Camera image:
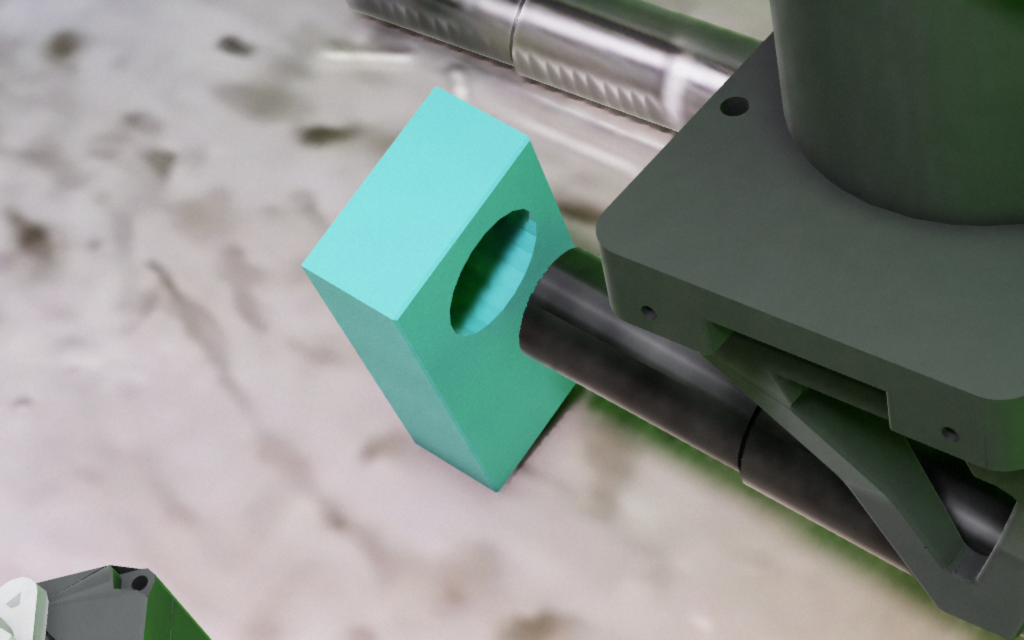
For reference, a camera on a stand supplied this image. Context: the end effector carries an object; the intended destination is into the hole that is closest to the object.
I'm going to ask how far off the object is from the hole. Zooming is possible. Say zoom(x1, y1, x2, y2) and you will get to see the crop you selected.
zoom(350, 90, 780, 520)
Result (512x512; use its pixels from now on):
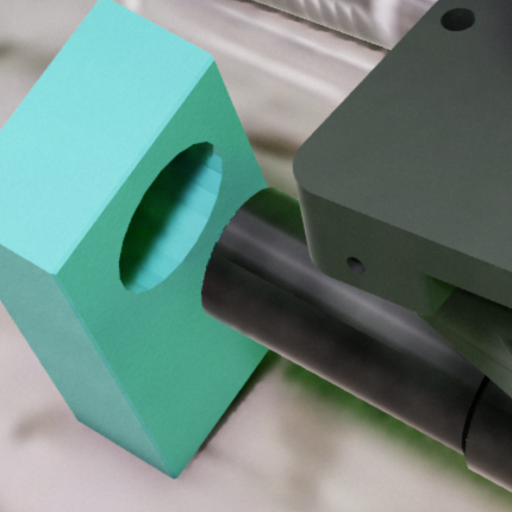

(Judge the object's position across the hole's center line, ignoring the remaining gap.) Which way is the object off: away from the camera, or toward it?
away

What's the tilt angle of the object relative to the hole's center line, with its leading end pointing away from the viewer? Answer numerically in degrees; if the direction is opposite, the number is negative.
-0.2

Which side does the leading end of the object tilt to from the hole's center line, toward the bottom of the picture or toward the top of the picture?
down

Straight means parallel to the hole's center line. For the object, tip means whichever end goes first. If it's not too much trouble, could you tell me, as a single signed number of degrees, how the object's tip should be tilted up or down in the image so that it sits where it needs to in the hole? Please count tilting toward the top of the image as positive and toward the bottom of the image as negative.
+1.5°

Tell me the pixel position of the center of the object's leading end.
[239, 250]

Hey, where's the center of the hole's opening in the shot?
[171, 217]

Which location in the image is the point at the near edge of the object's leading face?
[214, 236]

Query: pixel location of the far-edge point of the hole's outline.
[200, 234]

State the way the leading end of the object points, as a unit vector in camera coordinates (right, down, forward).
[-0.81, -0.44, 0.39]

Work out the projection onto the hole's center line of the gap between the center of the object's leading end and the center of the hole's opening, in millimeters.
8.8

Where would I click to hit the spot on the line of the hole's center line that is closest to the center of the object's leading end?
[220, 245]

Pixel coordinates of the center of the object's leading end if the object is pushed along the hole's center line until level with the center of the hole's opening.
[191, 222]

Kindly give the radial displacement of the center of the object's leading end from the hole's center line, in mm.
7.0
